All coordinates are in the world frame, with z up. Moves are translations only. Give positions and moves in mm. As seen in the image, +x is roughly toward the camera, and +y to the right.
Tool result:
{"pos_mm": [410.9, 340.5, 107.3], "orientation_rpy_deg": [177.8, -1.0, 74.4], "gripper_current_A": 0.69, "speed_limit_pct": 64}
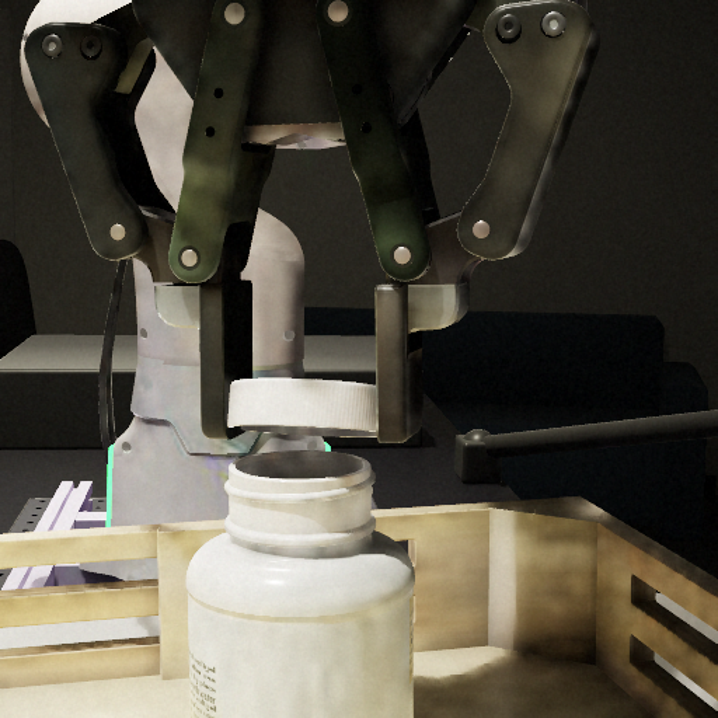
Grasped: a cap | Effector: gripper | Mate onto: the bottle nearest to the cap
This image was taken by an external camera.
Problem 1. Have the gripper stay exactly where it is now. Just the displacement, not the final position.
[0.0, 0.0, 0.0]
